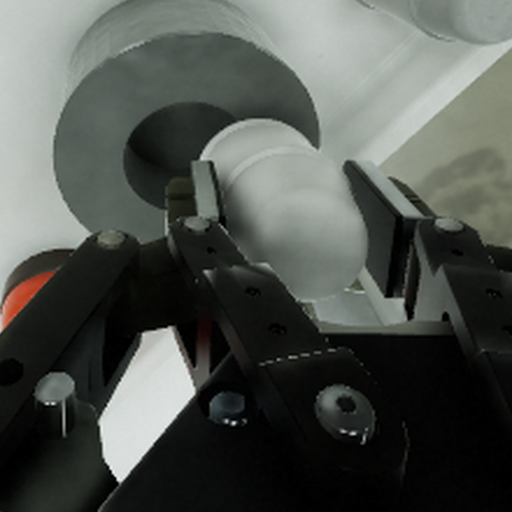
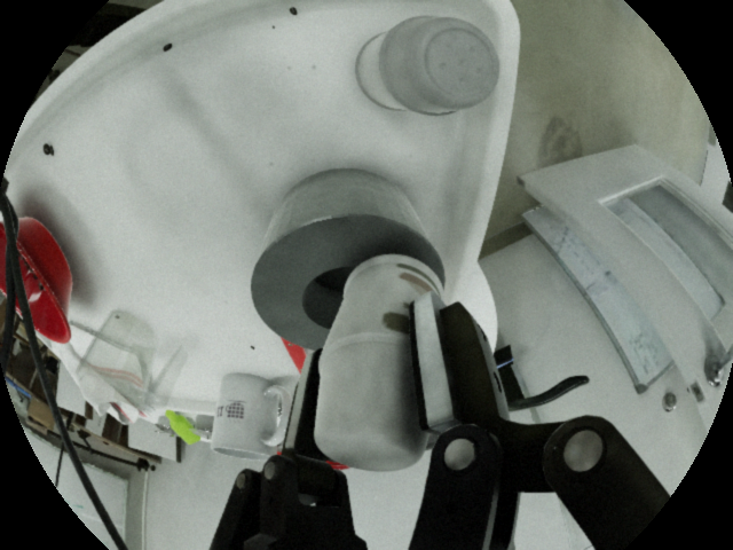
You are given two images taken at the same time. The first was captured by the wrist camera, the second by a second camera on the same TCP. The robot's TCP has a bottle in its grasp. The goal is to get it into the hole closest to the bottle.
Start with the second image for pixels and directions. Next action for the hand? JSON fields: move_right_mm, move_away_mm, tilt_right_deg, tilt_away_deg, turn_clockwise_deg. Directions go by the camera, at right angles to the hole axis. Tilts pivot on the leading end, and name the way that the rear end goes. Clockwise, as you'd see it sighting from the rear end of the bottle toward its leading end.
{"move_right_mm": -20.2, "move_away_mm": 11.1, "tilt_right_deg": 14, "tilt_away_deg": 15, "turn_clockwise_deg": 0}
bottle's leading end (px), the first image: [257, 180]
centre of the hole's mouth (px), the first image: [187, 160]
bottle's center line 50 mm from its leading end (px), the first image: [291, 223]
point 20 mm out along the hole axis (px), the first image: [194, 191]
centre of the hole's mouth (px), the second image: [349, 303]
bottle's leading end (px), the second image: [393, 299]
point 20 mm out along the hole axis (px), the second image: [352, 336]
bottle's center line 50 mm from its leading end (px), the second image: [378, 396]
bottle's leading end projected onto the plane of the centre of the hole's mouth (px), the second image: [388, 280]
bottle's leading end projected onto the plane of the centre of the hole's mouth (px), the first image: [249, 161]

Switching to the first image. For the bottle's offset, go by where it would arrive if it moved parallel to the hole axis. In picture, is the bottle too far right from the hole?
Yes

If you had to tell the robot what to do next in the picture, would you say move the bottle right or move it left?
I'd say move it left.
